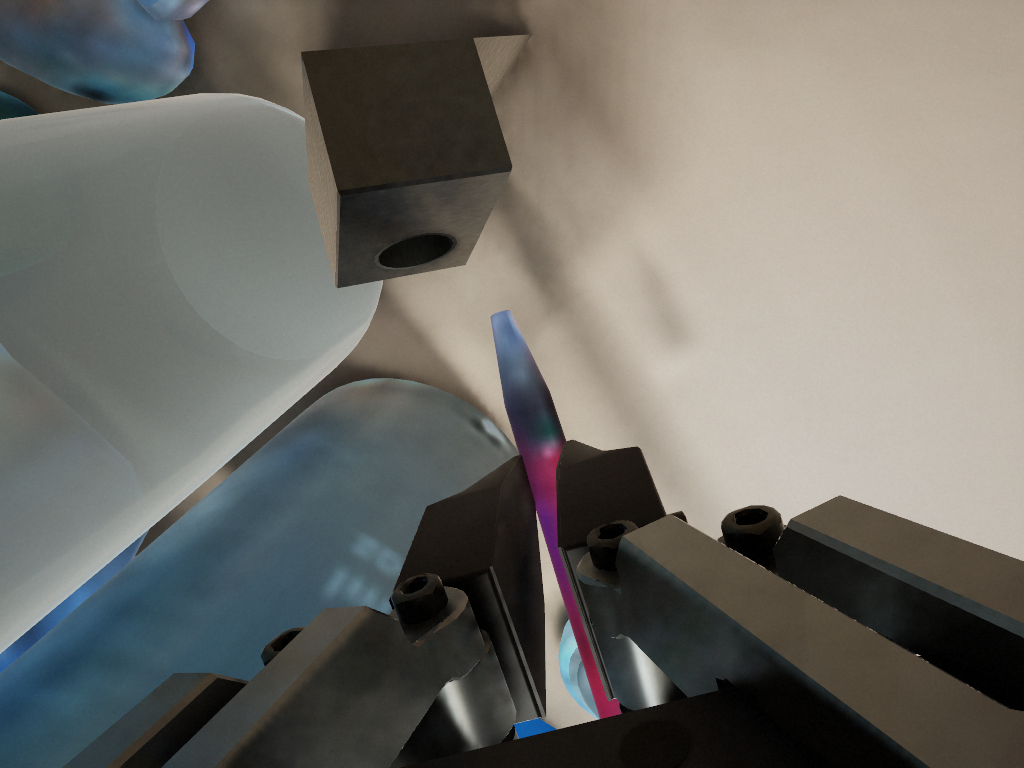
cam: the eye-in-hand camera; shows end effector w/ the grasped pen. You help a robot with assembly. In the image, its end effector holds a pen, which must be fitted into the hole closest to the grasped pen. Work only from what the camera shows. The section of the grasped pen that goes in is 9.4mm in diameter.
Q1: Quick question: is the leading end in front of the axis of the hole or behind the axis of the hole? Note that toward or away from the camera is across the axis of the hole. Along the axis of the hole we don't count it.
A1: behind
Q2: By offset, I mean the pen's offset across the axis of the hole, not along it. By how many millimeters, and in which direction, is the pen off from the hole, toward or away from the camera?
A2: 11.6 mm away from the camera
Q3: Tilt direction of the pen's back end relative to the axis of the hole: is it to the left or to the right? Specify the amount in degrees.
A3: right, 1 degree
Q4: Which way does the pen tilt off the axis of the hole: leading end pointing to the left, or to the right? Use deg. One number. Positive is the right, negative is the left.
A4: -1
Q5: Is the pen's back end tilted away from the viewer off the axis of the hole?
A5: no
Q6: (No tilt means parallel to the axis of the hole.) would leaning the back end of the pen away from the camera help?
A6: yes
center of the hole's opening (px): (415,252)
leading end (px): (500,314)
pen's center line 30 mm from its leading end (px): (545,455)
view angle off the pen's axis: 73 degrees
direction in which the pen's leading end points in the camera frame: [-0.29, -0.93, 0.20]
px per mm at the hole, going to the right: 5.3
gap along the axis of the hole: 13.2 mm
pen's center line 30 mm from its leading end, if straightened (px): (542,456)
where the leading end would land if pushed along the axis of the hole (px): (483,254)
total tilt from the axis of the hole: 3 degrees
